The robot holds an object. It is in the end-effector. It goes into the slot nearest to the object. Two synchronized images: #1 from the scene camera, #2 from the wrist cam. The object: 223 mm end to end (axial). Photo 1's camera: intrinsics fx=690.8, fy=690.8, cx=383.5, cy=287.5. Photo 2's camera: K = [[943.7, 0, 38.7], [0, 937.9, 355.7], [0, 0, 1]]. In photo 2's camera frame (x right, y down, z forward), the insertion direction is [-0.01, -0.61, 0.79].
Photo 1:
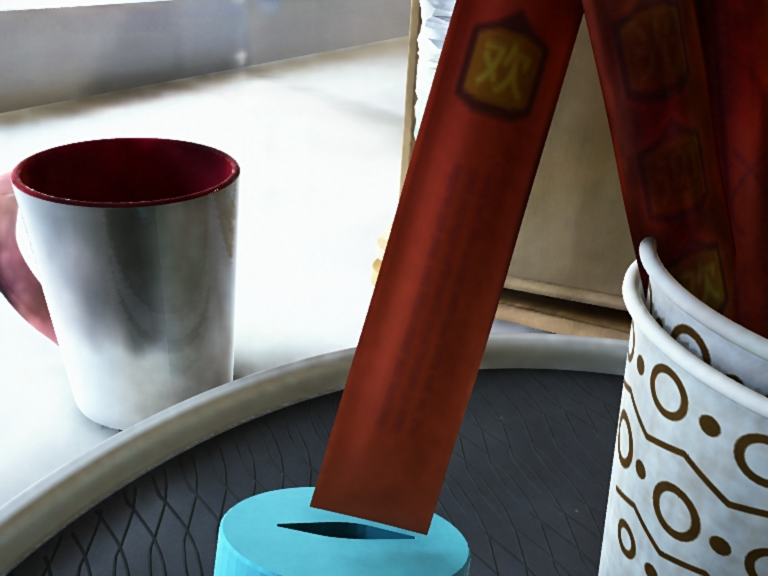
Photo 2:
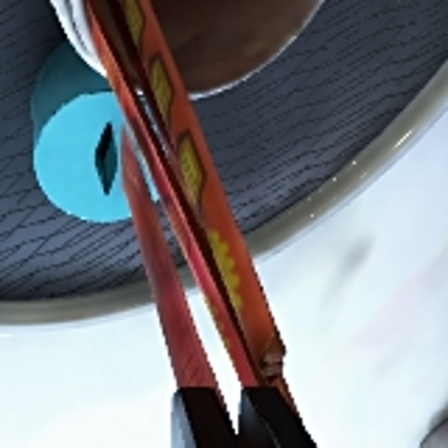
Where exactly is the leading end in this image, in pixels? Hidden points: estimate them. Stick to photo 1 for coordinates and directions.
(368,520)
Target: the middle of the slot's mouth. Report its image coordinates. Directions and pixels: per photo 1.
(346,530)
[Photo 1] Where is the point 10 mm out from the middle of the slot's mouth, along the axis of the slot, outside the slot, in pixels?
(352,485)
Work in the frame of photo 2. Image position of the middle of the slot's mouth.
(106,159)
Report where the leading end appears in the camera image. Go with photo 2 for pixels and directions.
(121,155)
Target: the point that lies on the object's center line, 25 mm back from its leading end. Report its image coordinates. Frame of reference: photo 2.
(128,176)
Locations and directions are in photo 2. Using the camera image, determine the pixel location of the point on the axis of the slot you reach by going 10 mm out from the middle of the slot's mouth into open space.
(107,171)
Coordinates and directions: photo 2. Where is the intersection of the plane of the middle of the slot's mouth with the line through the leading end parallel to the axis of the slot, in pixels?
(120,149)
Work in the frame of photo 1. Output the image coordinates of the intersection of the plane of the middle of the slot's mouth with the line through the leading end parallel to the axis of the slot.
(366,542)
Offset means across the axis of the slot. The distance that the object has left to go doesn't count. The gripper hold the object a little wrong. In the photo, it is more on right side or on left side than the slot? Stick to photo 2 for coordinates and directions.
Right side
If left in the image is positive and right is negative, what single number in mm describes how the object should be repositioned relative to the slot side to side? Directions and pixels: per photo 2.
+5.8 mm
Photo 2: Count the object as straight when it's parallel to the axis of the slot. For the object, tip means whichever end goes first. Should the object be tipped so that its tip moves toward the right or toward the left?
Its tip should move toward the right.
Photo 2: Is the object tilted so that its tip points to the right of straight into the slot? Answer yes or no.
no
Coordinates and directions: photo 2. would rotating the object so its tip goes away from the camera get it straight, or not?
no
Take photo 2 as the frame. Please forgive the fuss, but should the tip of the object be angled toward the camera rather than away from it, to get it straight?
Yes
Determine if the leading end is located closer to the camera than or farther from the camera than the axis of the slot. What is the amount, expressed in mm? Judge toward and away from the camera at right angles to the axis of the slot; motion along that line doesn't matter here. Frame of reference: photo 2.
3.0 mm closer
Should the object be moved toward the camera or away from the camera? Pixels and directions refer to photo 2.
away from the camera
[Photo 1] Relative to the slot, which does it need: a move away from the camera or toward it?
away
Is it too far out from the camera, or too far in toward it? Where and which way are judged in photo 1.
Too far in toward the camera, 4.9 mm.
